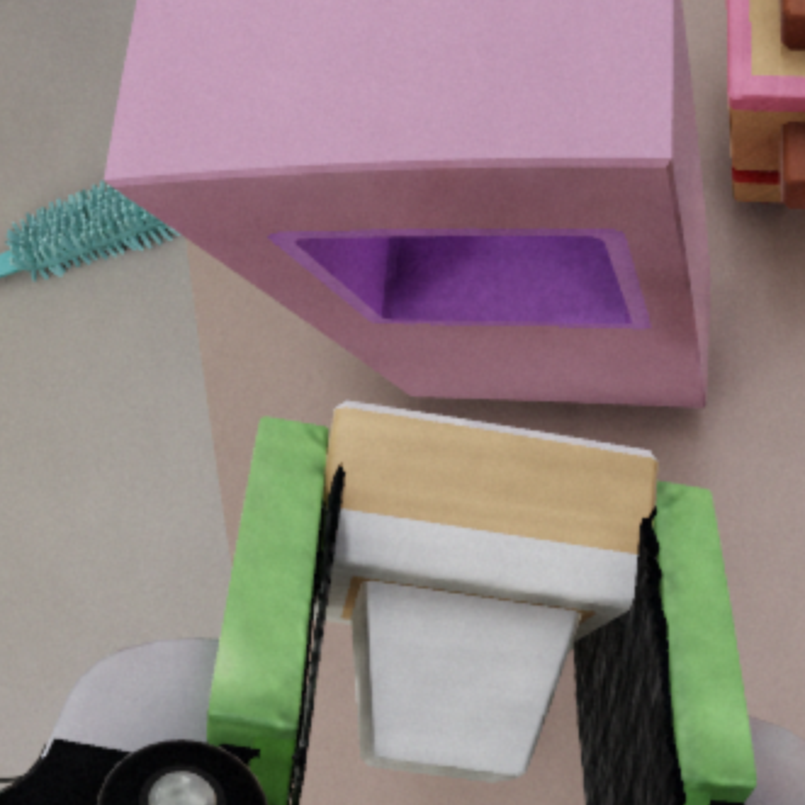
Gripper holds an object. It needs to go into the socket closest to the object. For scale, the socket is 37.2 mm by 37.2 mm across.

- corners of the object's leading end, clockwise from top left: (336, 394), (662, 449), (581, 530), (325, 490)
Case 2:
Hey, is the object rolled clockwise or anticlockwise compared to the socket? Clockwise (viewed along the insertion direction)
clockwise
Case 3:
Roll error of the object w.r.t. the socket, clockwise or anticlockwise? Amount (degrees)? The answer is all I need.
clockwise, 21°
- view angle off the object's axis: 72°
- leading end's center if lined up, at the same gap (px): (460, 491)
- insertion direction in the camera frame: [0.09, -0.99, 0.08]
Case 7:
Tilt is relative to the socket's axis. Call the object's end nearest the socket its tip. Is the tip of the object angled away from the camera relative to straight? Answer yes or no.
yes
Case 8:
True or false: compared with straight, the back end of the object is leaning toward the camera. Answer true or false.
true
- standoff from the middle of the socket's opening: 27.2 mm
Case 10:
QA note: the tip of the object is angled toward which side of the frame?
Right
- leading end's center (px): (475, 471)
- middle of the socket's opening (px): (476, 283)
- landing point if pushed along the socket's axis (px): (494, 230)
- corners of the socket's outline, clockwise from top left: (290, 239), (602, 236), (633, 324), (384, 319)
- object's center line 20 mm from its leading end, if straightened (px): (460, 658)
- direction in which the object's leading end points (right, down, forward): [0.13, -0.95, 0.27]
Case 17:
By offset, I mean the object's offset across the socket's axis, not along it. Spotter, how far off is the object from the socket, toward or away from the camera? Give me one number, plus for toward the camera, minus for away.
+21.5 mm
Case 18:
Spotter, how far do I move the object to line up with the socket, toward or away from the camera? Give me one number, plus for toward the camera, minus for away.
-21.5 mm
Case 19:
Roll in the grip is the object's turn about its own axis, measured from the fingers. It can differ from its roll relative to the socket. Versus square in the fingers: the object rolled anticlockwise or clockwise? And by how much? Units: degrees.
anticlockwise, 1°
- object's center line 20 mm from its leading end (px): (453, 656)
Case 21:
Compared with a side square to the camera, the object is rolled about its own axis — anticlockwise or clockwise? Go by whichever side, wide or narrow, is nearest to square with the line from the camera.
clockwise
